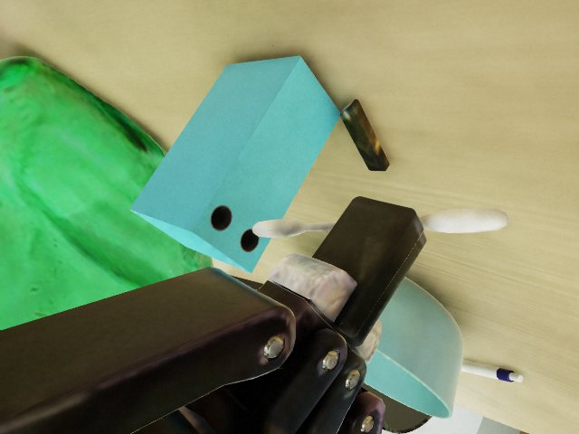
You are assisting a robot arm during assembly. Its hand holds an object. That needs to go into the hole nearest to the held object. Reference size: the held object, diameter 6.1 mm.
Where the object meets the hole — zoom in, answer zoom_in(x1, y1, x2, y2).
zoom_in(170, 100, 380, 310)
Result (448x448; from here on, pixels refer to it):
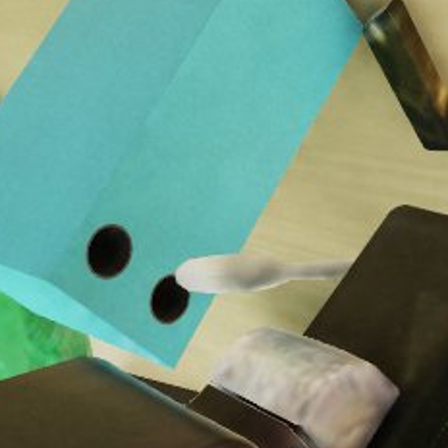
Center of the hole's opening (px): [109, 251]
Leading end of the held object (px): [179, 276]
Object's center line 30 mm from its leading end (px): [334, 269]
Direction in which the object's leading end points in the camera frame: [-0.80, 0.05, 0.59]
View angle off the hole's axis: 37°
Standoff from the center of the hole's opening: 28 mm
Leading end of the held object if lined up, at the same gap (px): [205, 280]
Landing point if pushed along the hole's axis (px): [83, 247]

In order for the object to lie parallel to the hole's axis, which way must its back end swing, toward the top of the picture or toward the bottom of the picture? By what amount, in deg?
Down, 14°

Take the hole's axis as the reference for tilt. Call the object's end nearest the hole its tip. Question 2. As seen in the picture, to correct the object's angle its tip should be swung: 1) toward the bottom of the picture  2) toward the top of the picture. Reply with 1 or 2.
2

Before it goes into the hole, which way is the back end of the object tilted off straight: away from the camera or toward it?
The back end is tilted 6° away from the camera.

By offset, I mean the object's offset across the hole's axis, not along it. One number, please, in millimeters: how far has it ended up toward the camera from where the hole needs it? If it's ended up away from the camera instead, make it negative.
+6 mm
